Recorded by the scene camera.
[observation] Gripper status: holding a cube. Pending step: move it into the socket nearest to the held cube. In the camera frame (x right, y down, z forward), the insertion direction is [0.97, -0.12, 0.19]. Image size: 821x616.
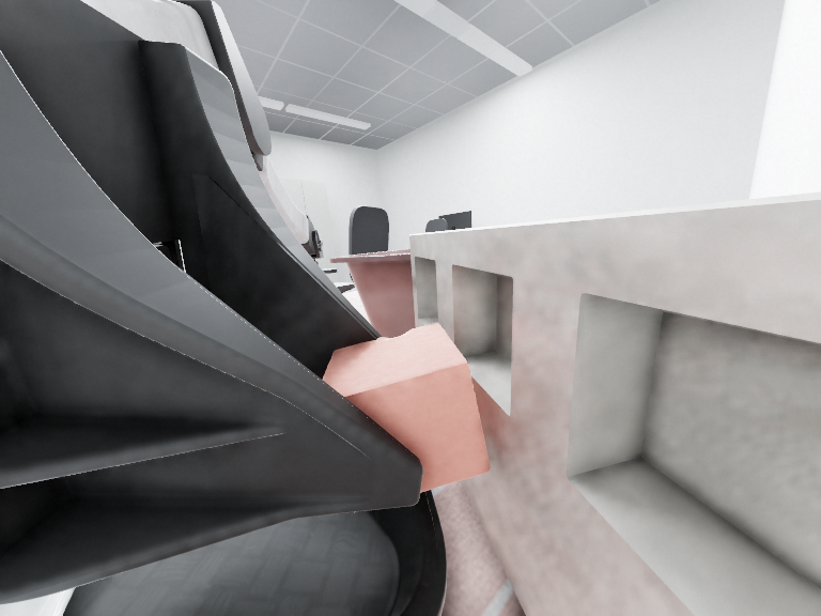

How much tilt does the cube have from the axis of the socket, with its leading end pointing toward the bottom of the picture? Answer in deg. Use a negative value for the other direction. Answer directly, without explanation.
-6

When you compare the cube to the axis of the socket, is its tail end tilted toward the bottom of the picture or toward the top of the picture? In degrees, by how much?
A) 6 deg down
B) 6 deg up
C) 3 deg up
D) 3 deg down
A

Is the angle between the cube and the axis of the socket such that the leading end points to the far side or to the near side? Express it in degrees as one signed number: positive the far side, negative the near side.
-10

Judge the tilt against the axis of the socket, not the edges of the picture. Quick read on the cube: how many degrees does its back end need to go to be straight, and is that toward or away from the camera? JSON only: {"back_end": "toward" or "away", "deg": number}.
{"back_end": "toward", "deg": 10}

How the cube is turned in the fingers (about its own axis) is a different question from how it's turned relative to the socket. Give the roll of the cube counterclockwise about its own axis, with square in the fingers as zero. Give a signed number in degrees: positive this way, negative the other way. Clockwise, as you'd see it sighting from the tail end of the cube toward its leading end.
5

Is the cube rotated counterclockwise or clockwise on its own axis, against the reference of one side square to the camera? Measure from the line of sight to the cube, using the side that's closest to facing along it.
clockwise

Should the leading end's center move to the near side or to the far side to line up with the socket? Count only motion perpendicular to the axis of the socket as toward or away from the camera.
near side

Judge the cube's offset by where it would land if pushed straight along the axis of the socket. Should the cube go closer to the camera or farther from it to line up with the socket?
Closer

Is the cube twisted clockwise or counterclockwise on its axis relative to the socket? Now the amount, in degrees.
counterclockwise, 1 deg

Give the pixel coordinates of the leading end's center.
[462, 385]

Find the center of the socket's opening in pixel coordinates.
[476, 328]

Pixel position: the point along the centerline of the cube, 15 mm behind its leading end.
[412, 399]

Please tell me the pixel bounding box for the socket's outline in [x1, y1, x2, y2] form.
[451, 263, 513, 417]

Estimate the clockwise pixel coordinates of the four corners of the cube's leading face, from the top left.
[438, 320], [470, 361], [493, 473], [457, 400]

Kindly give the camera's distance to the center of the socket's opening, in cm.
8.2 cm

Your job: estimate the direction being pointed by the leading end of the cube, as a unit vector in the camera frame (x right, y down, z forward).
[0.97, -0.26, 0.05]

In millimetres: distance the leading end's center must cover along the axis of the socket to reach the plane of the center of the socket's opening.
5 mm

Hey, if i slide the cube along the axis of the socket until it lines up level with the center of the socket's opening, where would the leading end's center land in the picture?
[476, 382]
